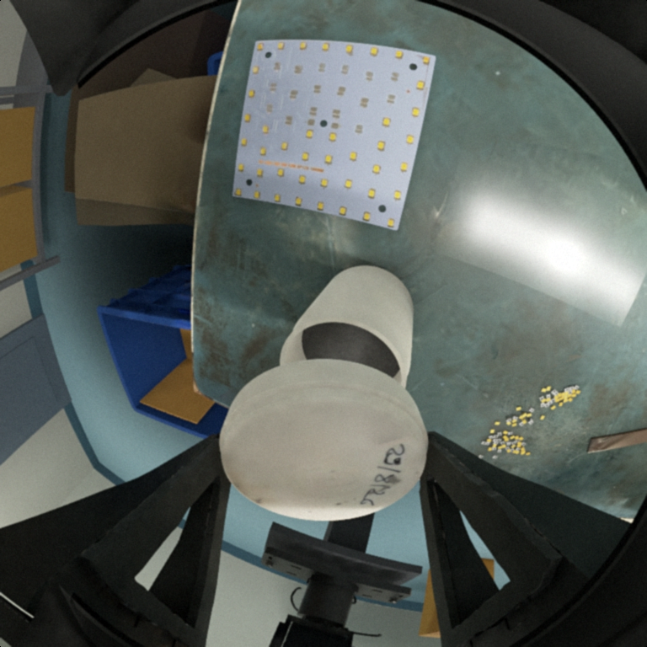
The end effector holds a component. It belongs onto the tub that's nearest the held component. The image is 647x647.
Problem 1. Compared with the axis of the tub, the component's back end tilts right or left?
right
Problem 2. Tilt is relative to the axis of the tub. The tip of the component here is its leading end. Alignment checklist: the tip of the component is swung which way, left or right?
left
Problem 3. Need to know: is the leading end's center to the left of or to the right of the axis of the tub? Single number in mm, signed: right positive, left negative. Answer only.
2.6
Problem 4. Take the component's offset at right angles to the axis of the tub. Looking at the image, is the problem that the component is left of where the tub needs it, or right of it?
It's right of it.
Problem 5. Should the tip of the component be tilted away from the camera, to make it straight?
No
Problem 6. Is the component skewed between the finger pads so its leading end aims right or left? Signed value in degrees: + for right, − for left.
0.0
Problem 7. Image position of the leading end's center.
(323, 437)
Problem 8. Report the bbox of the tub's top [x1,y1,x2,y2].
[279, 317, 406, 423]
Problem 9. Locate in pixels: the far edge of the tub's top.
(324, 418)
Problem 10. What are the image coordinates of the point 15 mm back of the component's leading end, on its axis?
(323, 474)
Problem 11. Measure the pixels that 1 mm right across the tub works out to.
2.5
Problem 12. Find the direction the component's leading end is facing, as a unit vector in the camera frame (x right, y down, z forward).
[0.01, -0.46, 0.89]
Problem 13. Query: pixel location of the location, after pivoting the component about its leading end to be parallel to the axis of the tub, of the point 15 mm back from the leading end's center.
(309, 473)
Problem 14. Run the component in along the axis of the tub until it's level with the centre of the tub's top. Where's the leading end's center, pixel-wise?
(347, 377)
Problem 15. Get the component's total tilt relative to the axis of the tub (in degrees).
15.9°
